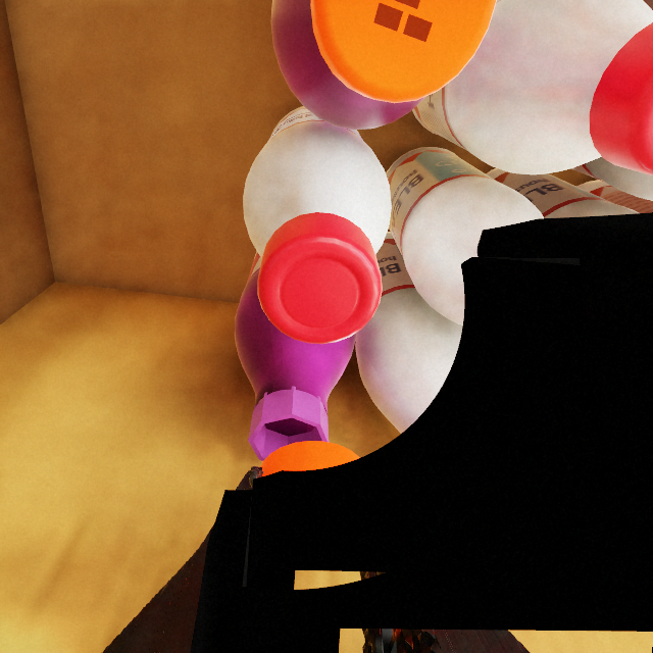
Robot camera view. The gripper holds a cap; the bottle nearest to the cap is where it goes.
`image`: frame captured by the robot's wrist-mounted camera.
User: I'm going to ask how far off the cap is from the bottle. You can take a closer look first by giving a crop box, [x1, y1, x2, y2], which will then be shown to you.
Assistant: [230, 340, 480, 590]
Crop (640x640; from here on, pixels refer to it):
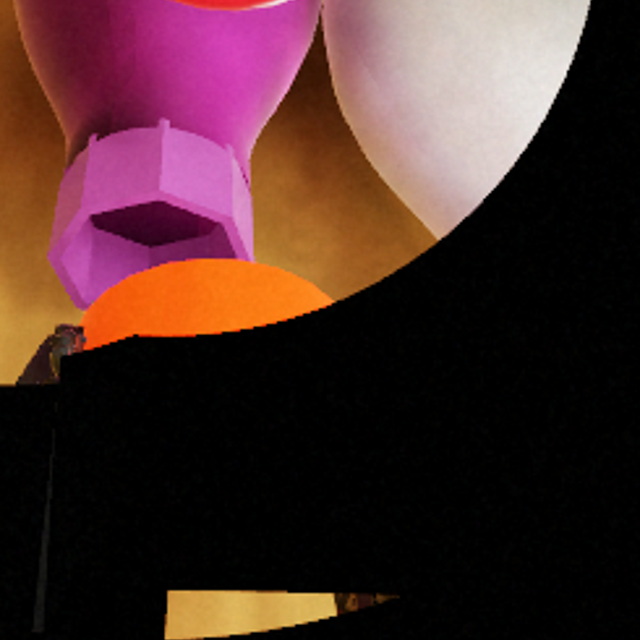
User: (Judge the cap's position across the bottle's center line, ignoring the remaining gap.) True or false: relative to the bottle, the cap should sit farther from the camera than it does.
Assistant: True
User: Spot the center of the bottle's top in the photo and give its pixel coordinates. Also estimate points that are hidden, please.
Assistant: (151, 264)
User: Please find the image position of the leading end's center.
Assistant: (213, 351)
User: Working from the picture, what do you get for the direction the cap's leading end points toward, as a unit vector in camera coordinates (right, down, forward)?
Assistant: [-0.02, -0.56, 0.83]
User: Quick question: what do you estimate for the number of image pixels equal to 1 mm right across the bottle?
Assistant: 8.3
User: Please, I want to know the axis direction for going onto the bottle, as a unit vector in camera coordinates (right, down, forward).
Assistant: [-0.03, -0.55, 0.84]
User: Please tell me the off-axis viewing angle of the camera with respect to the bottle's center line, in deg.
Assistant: 49 degrees
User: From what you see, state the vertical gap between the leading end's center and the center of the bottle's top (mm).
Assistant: 13.4 mm
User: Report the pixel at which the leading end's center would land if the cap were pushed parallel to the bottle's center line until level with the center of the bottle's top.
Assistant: (213, 254)
